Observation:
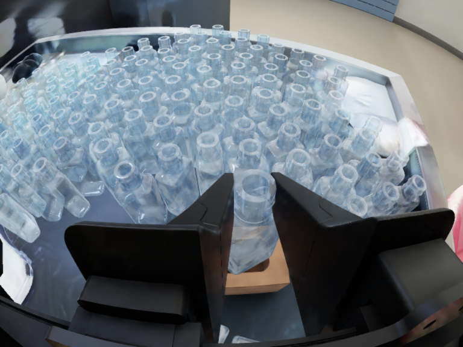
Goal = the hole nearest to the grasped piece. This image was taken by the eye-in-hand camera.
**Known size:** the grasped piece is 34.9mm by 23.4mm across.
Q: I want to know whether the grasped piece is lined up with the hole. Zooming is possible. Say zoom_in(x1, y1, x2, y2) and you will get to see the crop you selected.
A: zoom_in(180, 140, 310, 270)
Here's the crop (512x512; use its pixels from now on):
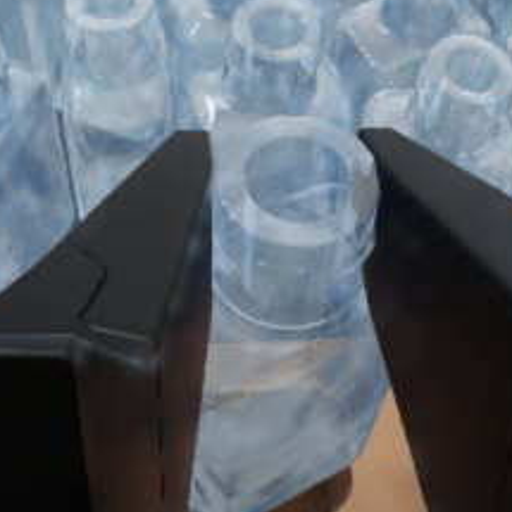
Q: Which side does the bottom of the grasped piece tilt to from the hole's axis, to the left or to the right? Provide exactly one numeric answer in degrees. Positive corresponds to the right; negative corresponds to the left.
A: 2
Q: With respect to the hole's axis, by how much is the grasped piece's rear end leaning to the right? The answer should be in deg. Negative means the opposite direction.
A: -2
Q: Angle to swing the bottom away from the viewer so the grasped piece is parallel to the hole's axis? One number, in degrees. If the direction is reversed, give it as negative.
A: 4
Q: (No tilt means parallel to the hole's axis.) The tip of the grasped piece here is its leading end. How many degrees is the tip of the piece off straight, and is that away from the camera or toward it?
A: 4°, toward the camera
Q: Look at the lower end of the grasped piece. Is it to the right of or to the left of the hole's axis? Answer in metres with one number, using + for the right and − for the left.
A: 0.002
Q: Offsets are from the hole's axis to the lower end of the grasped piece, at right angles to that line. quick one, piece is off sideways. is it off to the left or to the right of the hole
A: to the right
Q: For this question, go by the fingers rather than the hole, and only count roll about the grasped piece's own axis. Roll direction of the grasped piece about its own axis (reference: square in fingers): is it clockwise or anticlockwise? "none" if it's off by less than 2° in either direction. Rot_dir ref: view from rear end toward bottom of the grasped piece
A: Anticlockwise
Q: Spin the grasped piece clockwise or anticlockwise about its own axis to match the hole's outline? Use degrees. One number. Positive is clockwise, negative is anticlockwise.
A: 26
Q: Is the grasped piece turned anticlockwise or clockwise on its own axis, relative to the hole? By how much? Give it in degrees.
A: Anticlockwise, 26°
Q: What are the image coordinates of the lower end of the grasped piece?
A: (260, 448)
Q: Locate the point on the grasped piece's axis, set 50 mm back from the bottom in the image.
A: (279, 317)
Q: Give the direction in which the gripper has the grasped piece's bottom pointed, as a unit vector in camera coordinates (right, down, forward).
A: [0.00, 0.64, 0.77]
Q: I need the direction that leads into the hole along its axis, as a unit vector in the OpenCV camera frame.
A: [-0.02, 0.58, 0.82]
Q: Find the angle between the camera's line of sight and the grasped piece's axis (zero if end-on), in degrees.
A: 21°
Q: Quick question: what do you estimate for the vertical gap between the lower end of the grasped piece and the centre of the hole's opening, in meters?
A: 0.005 m
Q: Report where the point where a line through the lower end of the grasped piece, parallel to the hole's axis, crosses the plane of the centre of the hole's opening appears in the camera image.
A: (258, 456)
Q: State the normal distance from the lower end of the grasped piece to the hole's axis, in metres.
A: 0.002 m
